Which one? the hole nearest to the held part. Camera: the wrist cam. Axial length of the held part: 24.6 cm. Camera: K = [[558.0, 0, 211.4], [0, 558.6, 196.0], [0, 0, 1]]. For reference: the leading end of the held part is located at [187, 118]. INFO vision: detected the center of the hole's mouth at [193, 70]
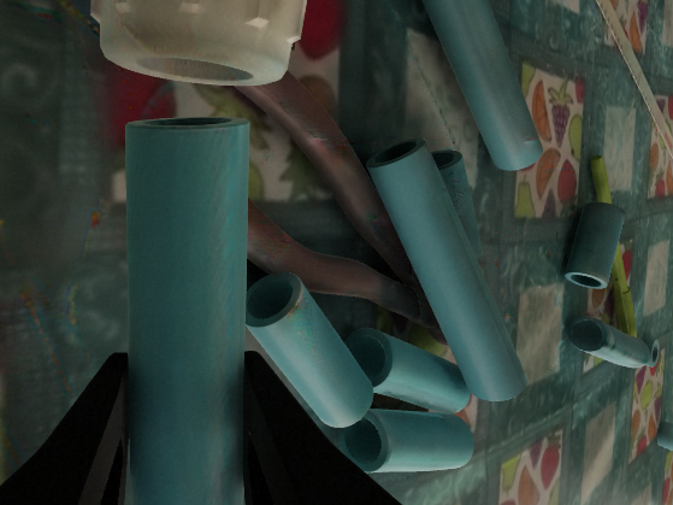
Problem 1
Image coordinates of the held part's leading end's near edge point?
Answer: [188, 121]
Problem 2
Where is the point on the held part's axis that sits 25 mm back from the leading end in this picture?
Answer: [186, 260]
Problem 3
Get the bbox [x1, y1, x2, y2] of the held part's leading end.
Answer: [125, 115, 249, 121]
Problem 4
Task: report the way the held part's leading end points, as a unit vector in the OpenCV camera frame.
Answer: [0.01, -0.98, -0.18]
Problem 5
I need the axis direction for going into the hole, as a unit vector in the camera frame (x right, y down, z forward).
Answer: [0.11, -0.99, -0.05]
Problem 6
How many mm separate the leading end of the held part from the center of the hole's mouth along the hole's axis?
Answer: 10.0 mm
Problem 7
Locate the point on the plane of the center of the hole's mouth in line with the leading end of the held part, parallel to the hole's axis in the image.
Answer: [194, 58]
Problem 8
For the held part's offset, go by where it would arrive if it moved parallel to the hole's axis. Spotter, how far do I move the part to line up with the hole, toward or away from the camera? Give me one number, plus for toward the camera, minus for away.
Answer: -12.3 mm
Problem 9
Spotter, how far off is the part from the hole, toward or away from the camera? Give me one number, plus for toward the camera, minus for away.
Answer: +12.3 mm
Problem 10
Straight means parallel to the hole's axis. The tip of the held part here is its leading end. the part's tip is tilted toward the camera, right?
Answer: yes
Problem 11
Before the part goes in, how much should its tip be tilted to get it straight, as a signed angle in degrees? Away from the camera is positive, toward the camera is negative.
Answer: +7°
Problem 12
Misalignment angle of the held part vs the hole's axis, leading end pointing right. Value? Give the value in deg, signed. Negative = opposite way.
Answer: -6
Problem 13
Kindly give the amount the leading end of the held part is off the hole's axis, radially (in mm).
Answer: 12.3
